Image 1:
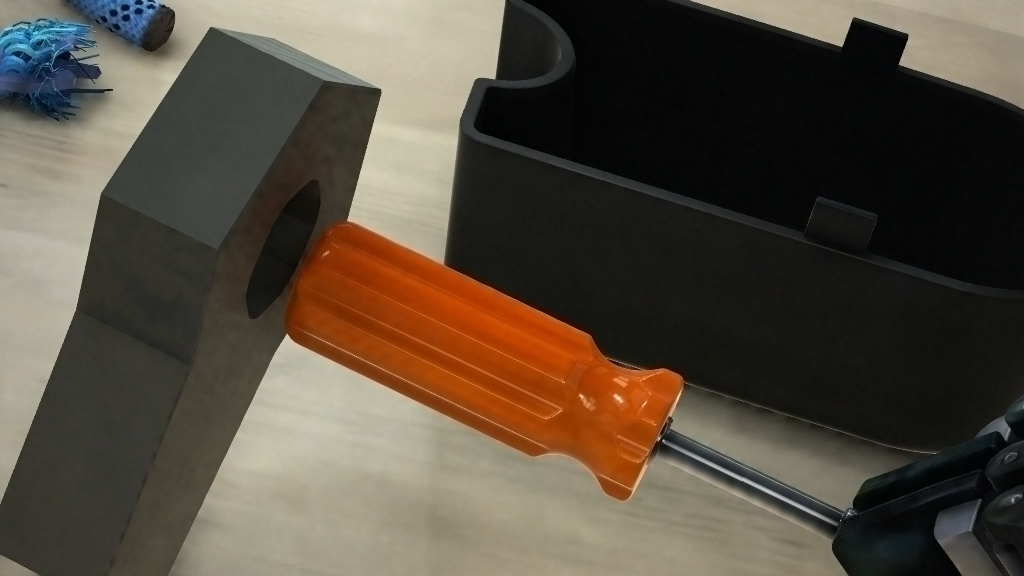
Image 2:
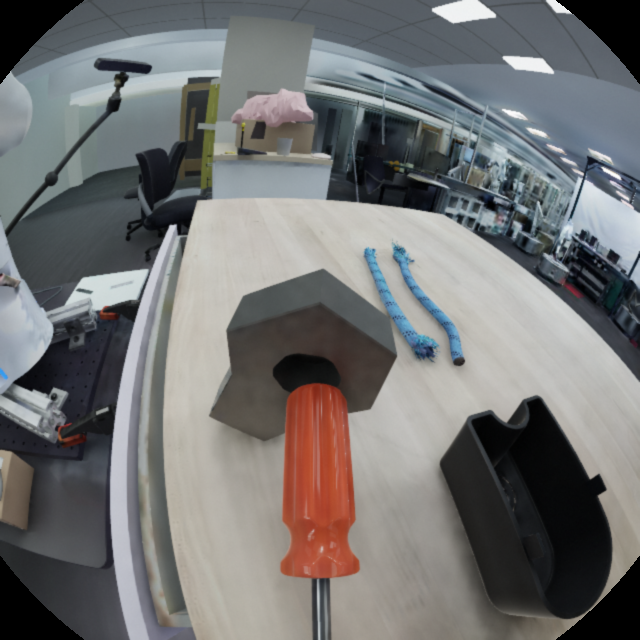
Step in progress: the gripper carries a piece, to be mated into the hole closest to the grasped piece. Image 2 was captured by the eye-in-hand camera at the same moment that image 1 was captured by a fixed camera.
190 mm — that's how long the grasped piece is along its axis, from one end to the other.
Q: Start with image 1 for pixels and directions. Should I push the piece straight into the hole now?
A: No. Tilt the piece's back end 6° to the near side, pivoting on its leading end. Move the piece 2.6 mm toward the top of the picture and 10.1 mm to the near side. Then slide it straight in.

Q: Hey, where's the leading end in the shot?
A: (305, 273)

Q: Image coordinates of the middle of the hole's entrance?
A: (283, 249)

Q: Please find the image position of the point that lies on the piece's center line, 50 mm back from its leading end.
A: (510, 371)

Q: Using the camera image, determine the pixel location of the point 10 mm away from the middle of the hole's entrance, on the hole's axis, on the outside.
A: (324, 268)

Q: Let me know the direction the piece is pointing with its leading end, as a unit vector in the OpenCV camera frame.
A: [-0.90, -0.43, 0.09]

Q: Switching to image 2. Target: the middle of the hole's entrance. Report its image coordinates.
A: (306, 377)

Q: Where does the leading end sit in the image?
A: (316, 395)

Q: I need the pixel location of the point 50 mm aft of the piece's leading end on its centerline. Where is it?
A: (318, 493)

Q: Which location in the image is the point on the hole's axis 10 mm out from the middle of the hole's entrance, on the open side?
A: (304, 393)

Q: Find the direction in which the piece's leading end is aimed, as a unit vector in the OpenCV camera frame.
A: [-0.02, -0.68, 0.73]

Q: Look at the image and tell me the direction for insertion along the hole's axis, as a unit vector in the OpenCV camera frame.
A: [0.06, -0.62, 0.78]

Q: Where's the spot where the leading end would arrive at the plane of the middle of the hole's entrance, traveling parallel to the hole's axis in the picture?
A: (317, 388)

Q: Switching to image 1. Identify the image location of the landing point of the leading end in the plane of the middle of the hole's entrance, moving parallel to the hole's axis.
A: (289, 265)

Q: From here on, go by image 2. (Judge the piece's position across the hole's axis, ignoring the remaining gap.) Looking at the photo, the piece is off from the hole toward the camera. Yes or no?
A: No

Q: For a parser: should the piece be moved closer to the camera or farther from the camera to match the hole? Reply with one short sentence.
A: It should be moved closer to the camera.

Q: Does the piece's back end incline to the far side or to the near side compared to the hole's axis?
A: Far side

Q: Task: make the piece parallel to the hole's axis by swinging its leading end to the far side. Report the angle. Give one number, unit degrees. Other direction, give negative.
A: 4

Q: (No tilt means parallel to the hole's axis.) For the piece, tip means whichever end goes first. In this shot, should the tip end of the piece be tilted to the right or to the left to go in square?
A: It should be tilted to the right.

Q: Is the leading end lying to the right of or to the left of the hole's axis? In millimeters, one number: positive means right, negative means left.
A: 5.9
